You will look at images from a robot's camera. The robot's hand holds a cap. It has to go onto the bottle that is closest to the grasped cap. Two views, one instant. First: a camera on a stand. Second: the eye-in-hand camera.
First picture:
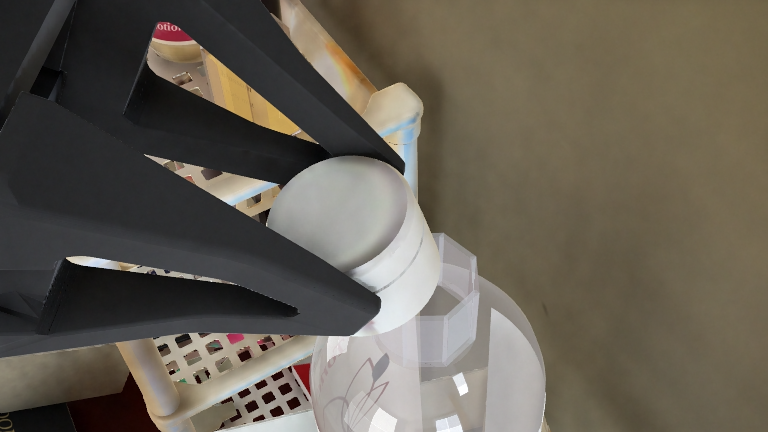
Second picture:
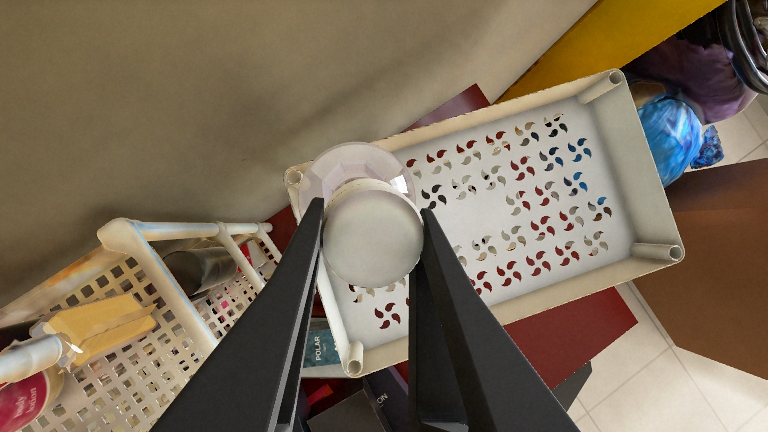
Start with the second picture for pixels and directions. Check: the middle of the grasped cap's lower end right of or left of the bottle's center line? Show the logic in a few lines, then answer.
Bottom at (367, 222), bottle at (355, 192)
Gap along the axis ≈ 6.7 mm
Pushed straight on, it lands at (367, 222)
Its miss has a component of 12.2 px right
Scale that way ≈ 2.56 px/mm
Offset = 12.2 / 2.56 = 4.8 mm
Answer: right
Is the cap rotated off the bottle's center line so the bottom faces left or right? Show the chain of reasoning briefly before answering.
Bottom at (367, 222)
20 mm back along its center line: (372, 234)
If it were straight, that would be at (368, 220)
The difference has a component of 4.1 px right
At about 3.3 px/mm, that's 4.1 / 3.3 = 1.2 mm
Its top leans asin(1.2 / 20) = 3° that way, so its bottom points left
Answer: left
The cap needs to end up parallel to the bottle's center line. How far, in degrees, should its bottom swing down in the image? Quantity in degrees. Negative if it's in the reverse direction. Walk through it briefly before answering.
Bottom at (367, 222)
20 mm back along its center line: (372, 234)
If it were straight, that would be at (368, 220)
The difference has a component of 14.6 px down in the image
At about 3.3 px/mm, that's 14.6 / 3.3 = 4.4 mm
Its top leans asin(4.4 / 20) = 13° that way, so its bottom points up in the image
Answer: 13
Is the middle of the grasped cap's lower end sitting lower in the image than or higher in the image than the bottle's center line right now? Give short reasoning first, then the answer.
Bottom at (367, 222), bottle at (355, 192)
Gap along the axis ≈ 6.7 mm
Pushed straight on, it lands at (367, 222)
Its miss has a component of 30.1 px down in the image
Scale that way ≈ 2.54 px/mm
Offset = 30.1 / 2.54 = 11.9 mm
Answer: lower
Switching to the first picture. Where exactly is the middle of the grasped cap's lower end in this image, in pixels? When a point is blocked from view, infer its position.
(369, 272)
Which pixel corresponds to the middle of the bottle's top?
(423, 275)
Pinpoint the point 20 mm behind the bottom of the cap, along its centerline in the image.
(344, 221)
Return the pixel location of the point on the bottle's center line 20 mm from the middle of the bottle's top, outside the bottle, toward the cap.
(424, 220)
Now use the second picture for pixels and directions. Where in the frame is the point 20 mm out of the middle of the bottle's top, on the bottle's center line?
(353, 184)
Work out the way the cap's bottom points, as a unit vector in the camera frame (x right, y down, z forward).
[-0.13, -0.18, 0.98]
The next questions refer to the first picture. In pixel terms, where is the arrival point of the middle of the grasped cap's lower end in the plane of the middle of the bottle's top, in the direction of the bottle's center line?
(370, 289)
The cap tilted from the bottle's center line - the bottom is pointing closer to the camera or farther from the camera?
farther
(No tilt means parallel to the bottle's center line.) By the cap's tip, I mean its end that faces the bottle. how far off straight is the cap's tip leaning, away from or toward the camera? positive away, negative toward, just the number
+3°
